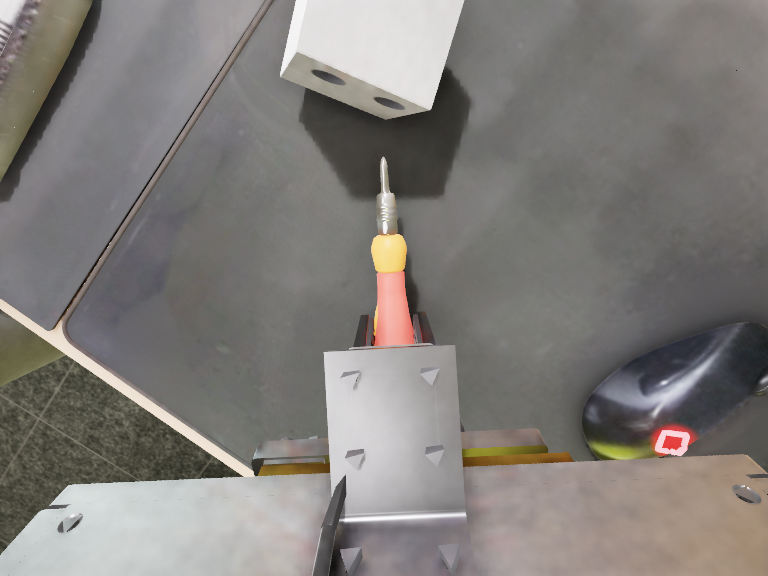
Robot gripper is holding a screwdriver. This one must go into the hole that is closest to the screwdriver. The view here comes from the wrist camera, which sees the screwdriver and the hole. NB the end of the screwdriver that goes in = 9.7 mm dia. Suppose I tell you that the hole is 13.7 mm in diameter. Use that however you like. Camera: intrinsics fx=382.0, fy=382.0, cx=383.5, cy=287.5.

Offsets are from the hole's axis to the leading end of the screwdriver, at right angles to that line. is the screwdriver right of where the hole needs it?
yes
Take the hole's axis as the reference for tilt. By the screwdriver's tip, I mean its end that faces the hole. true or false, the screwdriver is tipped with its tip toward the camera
false
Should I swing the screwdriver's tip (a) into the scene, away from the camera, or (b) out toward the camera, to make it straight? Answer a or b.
b
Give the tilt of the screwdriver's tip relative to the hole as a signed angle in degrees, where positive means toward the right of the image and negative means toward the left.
-20°
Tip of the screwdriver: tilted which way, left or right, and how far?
20° to the left
